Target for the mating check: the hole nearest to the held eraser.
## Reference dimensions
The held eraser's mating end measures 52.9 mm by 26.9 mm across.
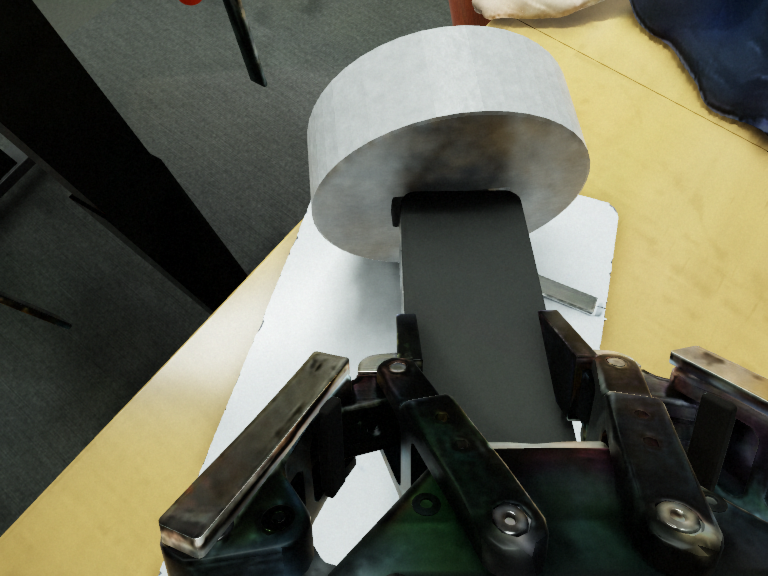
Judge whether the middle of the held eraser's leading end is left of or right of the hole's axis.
Right

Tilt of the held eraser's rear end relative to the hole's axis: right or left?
Left

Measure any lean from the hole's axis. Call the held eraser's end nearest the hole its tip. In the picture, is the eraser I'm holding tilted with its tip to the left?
No

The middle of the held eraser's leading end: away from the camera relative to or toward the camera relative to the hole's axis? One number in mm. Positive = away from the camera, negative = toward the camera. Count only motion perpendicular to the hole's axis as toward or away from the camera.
-6

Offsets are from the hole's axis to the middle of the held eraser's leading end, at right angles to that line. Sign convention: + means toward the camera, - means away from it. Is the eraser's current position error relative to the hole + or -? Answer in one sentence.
The error is +.

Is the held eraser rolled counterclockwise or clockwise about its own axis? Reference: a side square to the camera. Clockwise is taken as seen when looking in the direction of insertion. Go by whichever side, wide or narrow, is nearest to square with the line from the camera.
Clockwise

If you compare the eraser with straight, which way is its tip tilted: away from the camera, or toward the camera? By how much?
Away from the camera, 13 degrees

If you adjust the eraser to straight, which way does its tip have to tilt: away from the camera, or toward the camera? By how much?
Toward the camera, 13 degrees

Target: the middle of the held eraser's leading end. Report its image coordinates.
(455, 209)

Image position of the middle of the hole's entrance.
(447, 208)

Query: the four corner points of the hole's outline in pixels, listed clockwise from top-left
(391, 197), (511, 186), (496, 217), (390, 227)

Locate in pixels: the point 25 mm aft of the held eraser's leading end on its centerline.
(461, 253)

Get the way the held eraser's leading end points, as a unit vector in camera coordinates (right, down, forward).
[-0.01, -0.85, 0.53]

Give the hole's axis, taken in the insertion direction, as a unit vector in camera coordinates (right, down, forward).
[-0.11, -0.93, 0.35]

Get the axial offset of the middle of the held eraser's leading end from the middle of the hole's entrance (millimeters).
5 mm

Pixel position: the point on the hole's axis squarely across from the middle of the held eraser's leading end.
(449, 217)

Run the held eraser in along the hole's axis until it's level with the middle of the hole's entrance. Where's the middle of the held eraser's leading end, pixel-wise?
(454, 200)

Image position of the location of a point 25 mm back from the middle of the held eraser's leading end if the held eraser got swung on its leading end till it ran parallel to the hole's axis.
(465, 259)

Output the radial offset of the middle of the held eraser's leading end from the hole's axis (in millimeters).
7 mm

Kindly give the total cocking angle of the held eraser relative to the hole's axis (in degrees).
13°
